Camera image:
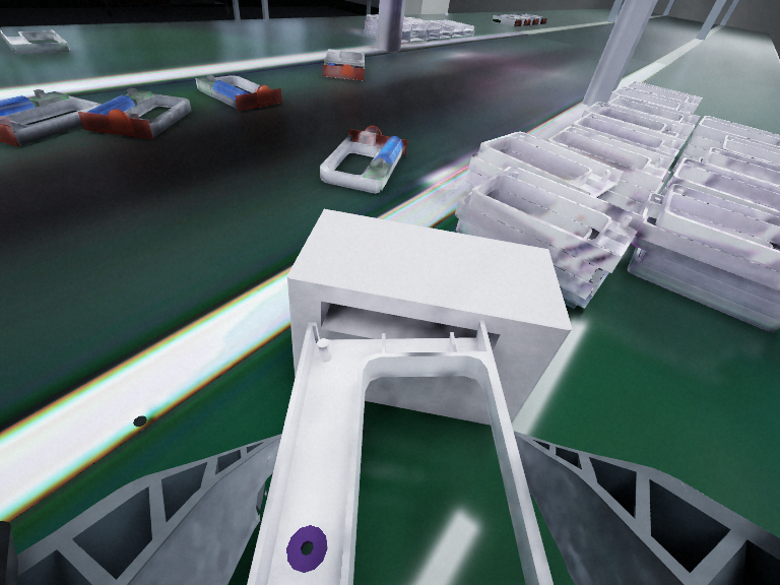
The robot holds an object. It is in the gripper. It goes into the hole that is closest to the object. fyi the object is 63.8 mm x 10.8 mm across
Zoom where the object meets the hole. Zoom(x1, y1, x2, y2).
zoom(250, 145, 690, 585)
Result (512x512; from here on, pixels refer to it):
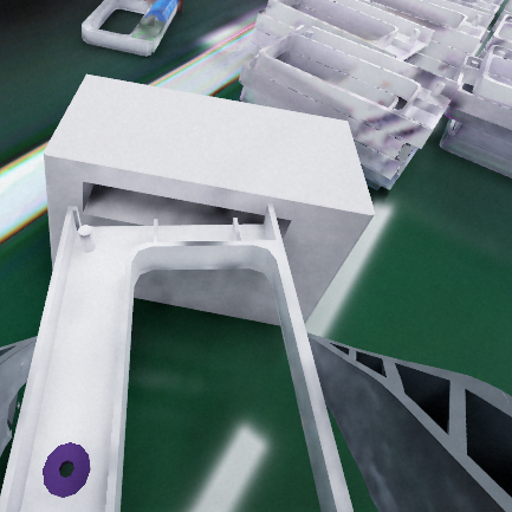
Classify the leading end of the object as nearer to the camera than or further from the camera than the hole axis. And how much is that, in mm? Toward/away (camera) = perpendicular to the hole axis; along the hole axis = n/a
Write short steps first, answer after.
Leading end at (170, 216), hole at (182, 217)
Gap along the axis ≈ 5.0 mm
Pushed straight in, it lands at (172, 205)
Its miss has a component of 9.1 px nearer to the camera
Scale that way ≈ 2.09 px/mm
Offset = 9.1 / 2.09 = 4.4 mm
Answer: Nearer, 4.4 mm
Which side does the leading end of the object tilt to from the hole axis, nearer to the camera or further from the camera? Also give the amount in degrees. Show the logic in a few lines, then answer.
If it were straight, the object would be seen about 47° from end-on
It's seen about 46° from end-on
Its back end leans 47 - 46 = 1° nearer to the camera, so its leading end points further from the camera
Answer: Further, 1°
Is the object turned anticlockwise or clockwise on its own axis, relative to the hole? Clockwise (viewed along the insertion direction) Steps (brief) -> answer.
Across its leading end, its midline runs from (70, 218) to (270, 215)
Matched to the hole, that would run from (69, 208) to (267, 225)
So it's rolled about 8° anticlockwise
Answer: Anticlockwise
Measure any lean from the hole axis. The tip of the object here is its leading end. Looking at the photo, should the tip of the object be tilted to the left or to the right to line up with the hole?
To the right.
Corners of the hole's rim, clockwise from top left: (82, 181), (291, 220), (277, 250), (82, 213)
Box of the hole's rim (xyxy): [82, 181, 291, 250]
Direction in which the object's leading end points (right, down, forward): [0.00, -0.65, 0.76]
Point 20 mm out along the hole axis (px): (175, 265)
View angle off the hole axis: 47°
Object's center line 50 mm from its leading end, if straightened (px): (142, 370)
